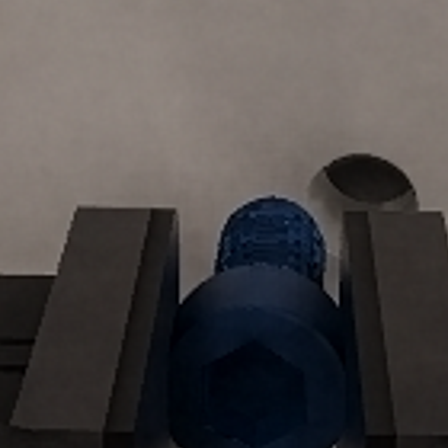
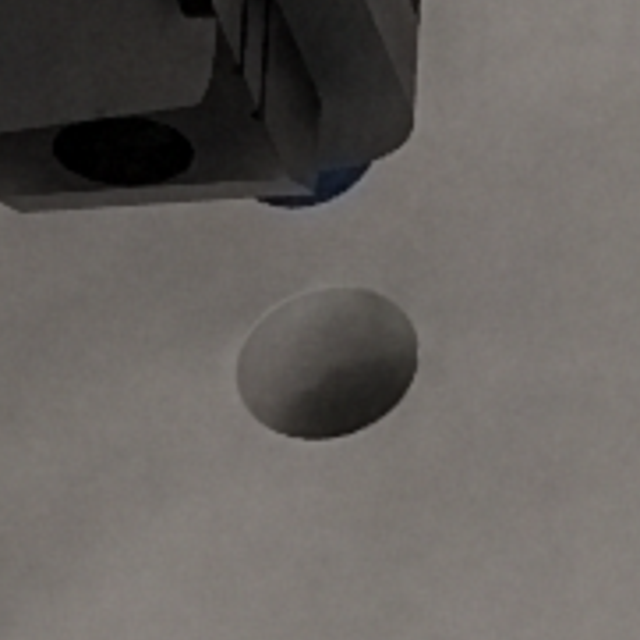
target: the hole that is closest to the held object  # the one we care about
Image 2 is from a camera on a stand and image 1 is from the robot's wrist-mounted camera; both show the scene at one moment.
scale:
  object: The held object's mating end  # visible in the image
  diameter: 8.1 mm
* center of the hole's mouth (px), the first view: (361, 209)
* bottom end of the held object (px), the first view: (272, 247)
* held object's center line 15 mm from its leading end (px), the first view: (263, 321)
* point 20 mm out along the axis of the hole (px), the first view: (341, 301)
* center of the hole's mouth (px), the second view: (326, 360)
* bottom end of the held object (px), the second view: (297, 142)
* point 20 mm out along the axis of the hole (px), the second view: (246, 119)
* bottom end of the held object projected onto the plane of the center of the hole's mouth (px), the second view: (335, 258)
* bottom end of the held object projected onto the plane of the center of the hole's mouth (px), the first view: (285, 205)
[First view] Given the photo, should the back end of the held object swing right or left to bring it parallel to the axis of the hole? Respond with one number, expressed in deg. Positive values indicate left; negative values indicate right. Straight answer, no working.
4
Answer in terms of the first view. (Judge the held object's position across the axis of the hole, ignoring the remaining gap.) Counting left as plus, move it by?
-6.0 mm
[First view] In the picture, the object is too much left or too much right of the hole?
Too much left
